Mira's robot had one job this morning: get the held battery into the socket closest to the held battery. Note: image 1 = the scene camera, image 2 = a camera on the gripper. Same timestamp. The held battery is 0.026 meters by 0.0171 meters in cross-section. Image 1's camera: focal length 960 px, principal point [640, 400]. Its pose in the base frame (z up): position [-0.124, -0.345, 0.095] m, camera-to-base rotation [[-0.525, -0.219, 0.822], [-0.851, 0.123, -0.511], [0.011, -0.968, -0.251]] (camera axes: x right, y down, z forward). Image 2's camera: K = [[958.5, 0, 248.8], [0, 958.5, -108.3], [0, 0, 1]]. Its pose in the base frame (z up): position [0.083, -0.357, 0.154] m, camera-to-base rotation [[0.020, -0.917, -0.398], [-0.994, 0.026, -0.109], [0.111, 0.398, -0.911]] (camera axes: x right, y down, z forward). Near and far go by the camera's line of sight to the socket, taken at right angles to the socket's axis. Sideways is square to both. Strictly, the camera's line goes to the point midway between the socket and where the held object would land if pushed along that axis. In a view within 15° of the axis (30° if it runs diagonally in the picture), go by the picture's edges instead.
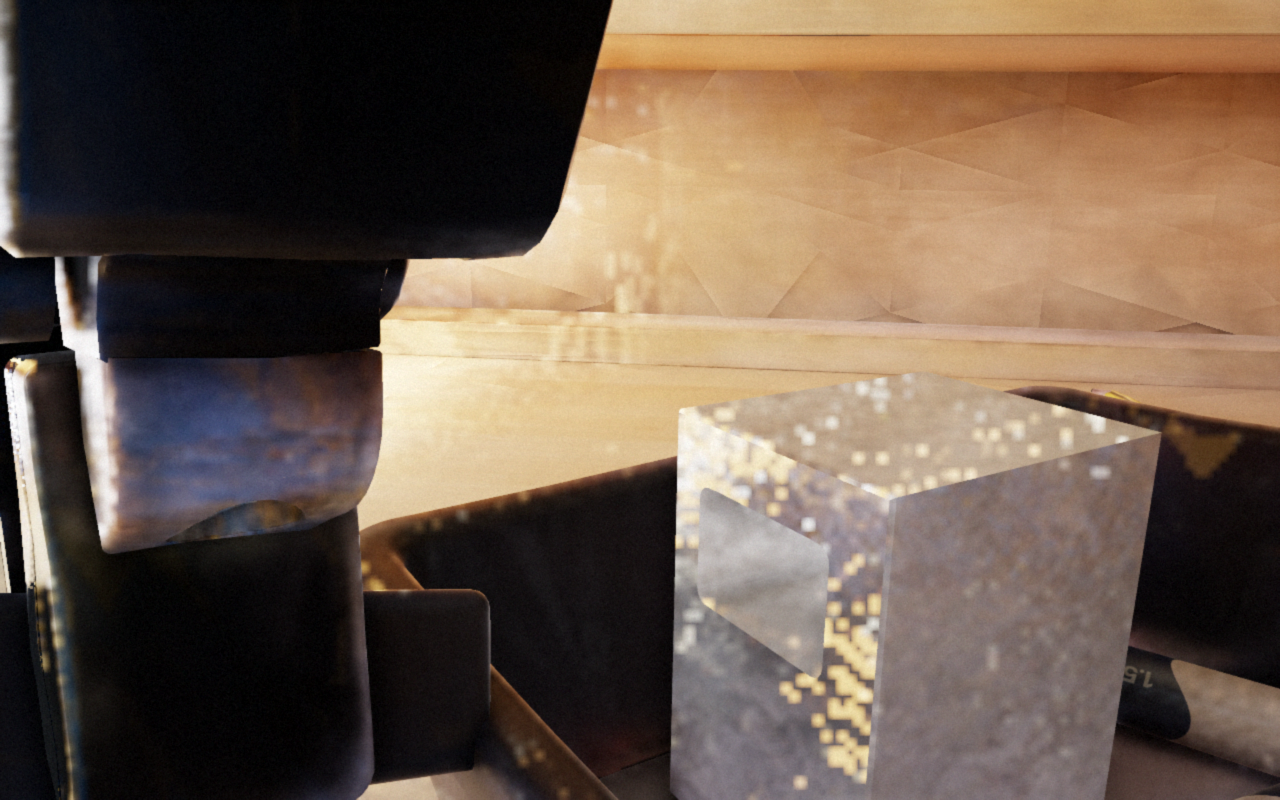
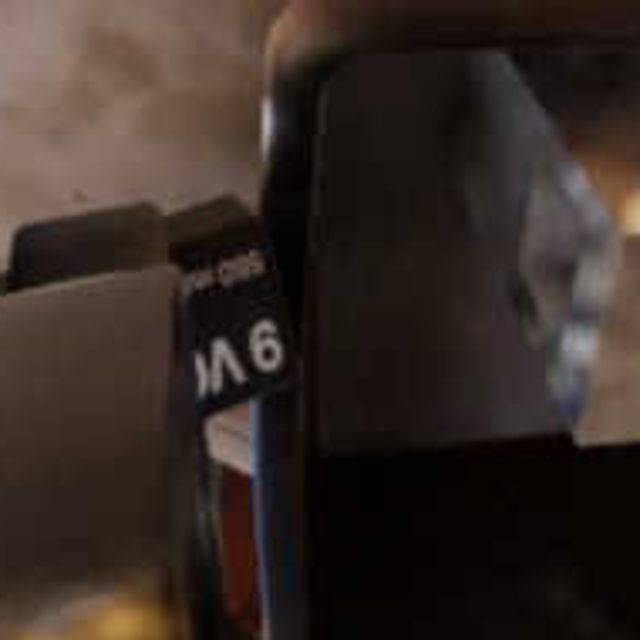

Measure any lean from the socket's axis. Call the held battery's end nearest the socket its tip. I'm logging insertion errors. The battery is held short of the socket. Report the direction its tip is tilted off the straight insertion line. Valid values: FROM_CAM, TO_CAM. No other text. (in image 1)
FROM_CAM
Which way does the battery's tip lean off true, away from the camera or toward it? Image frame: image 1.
Away
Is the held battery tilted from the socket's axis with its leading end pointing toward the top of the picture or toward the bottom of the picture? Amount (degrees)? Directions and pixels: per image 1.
down, 10°
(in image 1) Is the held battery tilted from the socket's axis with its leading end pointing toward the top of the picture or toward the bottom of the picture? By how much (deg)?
down, 10°
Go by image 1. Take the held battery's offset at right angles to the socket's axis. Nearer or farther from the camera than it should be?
nearer
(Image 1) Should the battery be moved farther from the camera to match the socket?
Yes
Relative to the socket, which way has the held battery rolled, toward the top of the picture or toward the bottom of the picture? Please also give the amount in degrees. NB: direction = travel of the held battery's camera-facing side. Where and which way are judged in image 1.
up, 24°
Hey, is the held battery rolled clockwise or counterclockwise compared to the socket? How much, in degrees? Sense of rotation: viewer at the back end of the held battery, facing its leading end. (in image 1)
counterclockwise, 24°
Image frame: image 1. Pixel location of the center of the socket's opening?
[756, 576]
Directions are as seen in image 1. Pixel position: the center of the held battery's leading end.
[433, 675]
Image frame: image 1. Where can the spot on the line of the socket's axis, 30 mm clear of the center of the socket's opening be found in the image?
[556, 631]
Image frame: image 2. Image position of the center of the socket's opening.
[549, 246]
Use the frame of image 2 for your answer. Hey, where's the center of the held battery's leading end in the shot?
[268, 280]
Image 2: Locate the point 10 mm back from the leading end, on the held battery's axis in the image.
[209, 303]
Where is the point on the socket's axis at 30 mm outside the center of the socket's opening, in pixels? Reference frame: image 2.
[369, 258]
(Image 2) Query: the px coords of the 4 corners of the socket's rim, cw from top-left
[539, 142], [587, 221], [559, 352], [518, 266]
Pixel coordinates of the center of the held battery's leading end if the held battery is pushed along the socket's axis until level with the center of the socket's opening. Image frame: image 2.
[548, 261]
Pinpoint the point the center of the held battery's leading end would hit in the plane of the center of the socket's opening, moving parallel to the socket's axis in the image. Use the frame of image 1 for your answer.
[769, 580]
